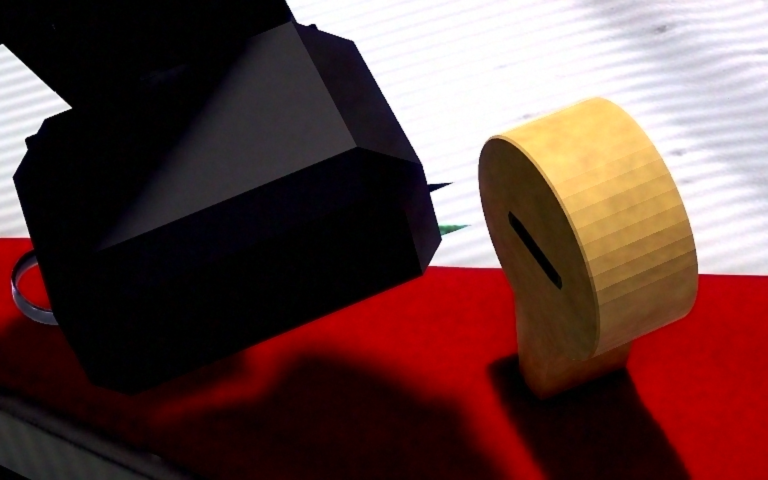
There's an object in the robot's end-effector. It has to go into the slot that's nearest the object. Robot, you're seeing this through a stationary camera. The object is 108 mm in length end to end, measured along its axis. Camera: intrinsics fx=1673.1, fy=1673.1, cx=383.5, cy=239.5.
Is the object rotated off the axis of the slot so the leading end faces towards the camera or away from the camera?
away
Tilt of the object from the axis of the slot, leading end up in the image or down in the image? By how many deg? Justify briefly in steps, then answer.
Leading end at (464, 202)
50 mm back along its center line: (264, 243)
If it were straight, that would be at (273, 280)
The difference has a component of 37.7 px up in the image
At about 4.33 px/mm, that's 37.7 / 4.33 = 8.7 mm
Its tail end leans asin(8.7 / 50) = 10° that way, so its leading end points down in the image
Answer: 10 deg down
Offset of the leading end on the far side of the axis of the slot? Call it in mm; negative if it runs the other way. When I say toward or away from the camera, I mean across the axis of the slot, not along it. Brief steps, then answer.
Leading end at (464, 202), slot at (534, 249)
Gap along the axis ≈ 8.4 mm
Pushed straight in, it lands at (495, 190)
Its miss has a component of 13.2 px away from the camera
Scale that way ≈ 1.39 px/mm
Offset = 13.2 / 1.39 = 9.5 mm
Answer: 9.5
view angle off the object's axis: 70 deg
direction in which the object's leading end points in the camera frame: [0.94, -0.19, 0.29]
